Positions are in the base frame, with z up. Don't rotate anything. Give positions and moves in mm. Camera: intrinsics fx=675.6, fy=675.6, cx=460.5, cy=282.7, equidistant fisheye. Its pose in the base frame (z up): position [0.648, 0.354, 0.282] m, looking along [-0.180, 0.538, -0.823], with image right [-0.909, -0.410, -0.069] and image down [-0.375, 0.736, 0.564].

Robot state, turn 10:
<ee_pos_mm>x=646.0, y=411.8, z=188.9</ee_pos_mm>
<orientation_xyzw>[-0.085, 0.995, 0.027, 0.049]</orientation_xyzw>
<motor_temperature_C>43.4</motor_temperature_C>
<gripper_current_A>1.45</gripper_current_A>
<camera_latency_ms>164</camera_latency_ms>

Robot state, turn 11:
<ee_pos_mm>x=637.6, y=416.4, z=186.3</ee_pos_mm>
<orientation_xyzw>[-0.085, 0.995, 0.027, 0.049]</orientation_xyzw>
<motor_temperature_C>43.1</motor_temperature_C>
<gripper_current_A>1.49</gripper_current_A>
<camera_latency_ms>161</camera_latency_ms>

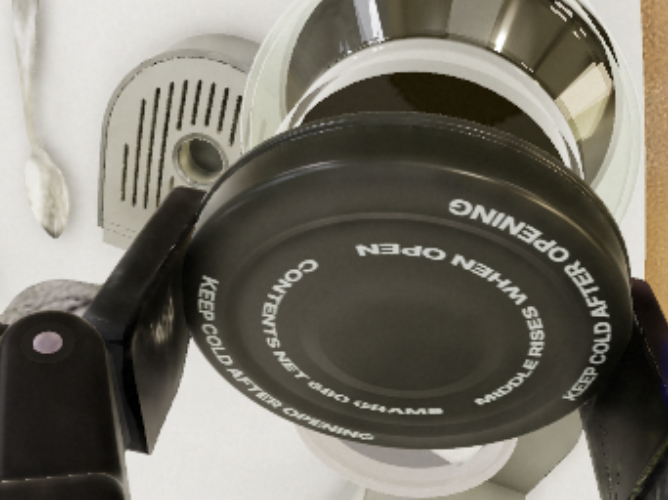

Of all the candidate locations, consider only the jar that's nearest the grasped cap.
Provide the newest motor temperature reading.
43.1 C
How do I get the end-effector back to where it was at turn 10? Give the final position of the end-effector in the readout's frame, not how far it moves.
x=646.0, y=411.8, z=188.9
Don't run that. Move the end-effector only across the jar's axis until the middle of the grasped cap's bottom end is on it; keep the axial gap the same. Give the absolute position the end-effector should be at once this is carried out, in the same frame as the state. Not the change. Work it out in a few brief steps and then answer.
Now at x=637.6, y=416.4, z=186.3
Move by x=0.8, y=-0.1, z=0.0
x: 637.6 + 0.8 = 638.4
y: 416.4 - 0.1 = 416.3
z: 186.3 + 0.0 = 186.3
Answer: x=638.4, y=416.3, z=186.3
